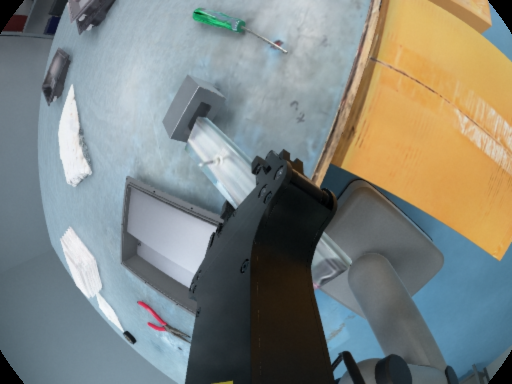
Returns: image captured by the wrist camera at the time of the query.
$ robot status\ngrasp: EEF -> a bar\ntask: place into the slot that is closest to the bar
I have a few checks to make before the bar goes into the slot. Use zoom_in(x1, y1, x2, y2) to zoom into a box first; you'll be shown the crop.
zoom_in(130, 90, 270, 230)
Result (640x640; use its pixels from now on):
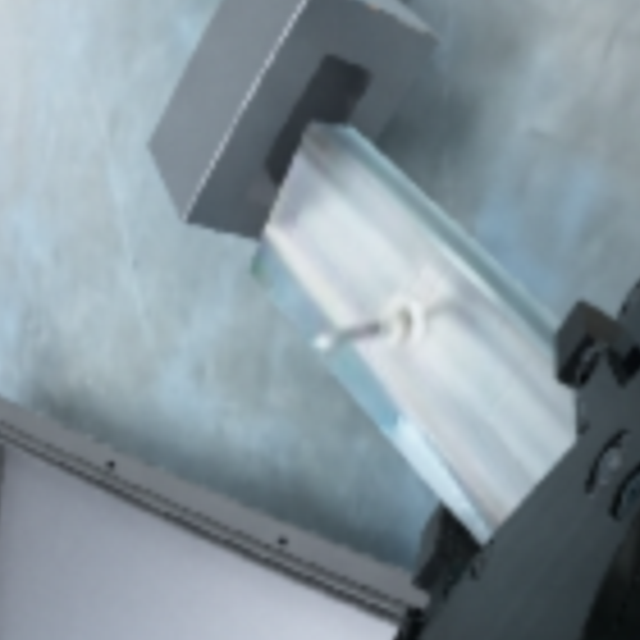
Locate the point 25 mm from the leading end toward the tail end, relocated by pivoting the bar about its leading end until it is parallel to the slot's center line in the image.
(342, 267)
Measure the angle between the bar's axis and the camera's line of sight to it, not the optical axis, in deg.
44
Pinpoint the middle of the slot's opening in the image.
(308, 135)
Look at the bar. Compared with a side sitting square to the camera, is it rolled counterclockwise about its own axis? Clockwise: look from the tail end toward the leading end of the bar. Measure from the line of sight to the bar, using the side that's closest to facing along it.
yes
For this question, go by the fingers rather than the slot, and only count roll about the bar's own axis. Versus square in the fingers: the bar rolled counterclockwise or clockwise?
counterclockwise
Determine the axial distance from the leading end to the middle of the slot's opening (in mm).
14.8
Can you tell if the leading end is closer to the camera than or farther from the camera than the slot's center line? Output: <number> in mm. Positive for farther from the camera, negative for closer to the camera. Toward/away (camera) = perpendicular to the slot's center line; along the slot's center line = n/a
1.0
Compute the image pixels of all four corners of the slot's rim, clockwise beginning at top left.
(326, 52), (376, 73), (293, 212), (243, 198)
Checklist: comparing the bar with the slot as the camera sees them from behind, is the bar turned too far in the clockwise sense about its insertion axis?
No
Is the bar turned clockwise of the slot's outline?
No.
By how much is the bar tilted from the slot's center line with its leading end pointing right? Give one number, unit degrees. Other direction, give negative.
-7
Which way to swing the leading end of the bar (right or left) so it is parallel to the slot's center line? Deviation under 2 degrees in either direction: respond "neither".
right
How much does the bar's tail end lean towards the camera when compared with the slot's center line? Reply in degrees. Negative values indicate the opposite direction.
-5
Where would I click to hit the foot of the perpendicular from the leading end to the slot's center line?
(332, 169)
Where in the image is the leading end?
(297, 198)
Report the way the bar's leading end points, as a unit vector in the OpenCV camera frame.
[-0.64, -0.66, 0.39]
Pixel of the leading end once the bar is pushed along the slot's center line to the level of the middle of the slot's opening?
(275, 163)
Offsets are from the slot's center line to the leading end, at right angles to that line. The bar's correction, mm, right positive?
9.1 mm
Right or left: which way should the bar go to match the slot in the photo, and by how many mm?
Right, 9.1 mm
